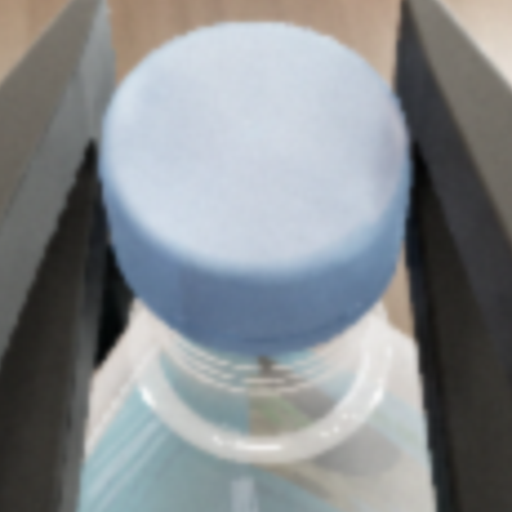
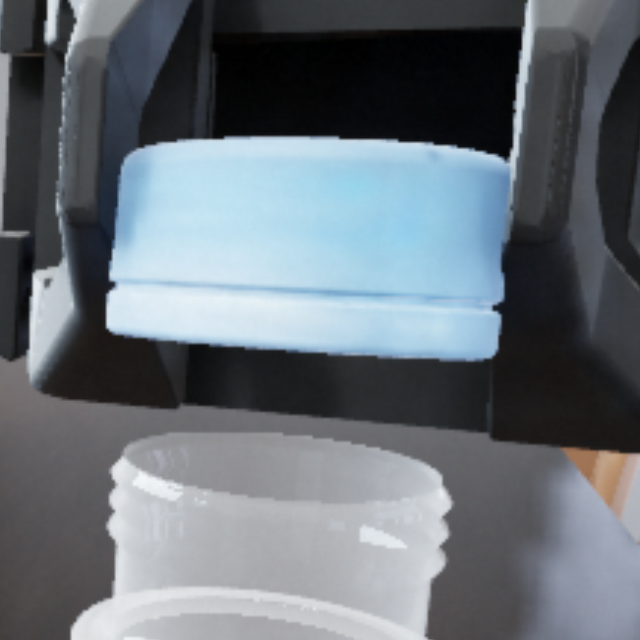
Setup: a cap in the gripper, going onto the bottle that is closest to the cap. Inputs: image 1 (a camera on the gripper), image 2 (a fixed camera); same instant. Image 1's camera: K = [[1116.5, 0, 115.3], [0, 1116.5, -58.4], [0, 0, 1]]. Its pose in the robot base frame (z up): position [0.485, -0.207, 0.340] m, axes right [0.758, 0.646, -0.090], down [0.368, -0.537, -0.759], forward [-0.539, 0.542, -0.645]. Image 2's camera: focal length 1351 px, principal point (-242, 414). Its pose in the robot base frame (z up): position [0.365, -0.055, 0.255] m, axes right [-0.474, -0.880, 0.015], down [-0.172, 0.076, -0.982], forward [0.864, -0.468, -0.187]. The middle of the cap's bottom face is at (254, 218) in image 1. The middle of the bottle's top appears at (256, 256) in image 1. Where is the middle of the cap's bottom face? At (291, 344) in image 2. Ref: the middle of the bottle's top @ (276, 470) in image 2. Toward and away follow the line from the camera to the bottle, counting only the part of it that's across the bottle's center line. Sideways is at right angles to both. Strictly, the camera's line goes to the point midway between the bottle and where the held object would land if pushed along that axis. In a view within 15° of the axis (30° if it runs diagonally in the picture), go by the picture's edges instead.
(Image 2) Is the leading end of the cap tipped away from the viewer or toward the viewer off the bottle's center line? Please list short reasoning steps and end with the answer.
If it were straight, the cap would be seen about 83° from end-on
It's seen about 88° from end-on
Its rear end leans 88 - 83 = 5° away from the viewer, so its leading end points toward the viewer
Answer: toward
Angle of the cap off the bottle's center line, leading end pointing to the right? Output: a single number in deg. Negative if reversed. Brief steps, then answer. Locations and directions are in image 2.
Leading end at (291, 344)
10 mm back along its center line: (303, 225)
If it were straight, that would be at (301, 225)
The difference has a component of 1.3 px to the right
At about 12.82 px/mm, that's 1.3 / 12.82 = 0.1 mm
Its rear end leans asin(0.1 / 10) = 1° that way, so its leading end points to the left
Answer: -1
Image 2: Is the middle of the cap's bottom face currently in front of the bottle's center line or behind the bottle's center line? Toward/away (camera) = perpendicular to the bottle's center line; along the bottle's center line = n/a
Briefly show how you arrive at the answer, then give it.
Image 2: leading end at (291, 344), bottle at (276, 470)
Image 1: leading end at (254, 218), bottle at (256, 256)
Let g be the gap along the axis, d the offset away from image 2's camera, and s the offset to the right in image 2
s ≈ 0.3 mm
In image 2 it looks 10.7 mm out along the axis: 0.98 g + 0.21 d = 10.7
In image 1 it looks 3.9 mm out along the axis: 0.56 g - 0.83 d - 0.06 s = 3.9
Solving: g = 10.4 mm, d = 2.3 mm
Answer: behind
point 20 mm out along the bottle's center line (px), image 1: (254, 144)
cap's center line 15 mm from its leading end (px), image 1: (252, 138)
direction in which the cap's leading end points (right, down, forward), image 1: [0.10, 0.70, 0.71]
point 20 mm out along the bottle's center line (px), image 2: (297, 231)
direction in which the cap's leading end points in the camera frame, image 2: [-0.06, 0.99, 0.11]
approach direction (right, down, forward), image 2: [-0.01, 0.98, 0.19]
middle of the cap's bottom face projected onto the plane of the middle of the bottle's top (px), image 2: (280, 464)
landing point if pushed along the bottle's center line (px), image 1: (255, 274)
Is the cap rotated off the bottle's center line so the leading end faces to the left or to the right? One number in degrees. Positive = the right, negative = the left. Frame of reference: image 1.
0
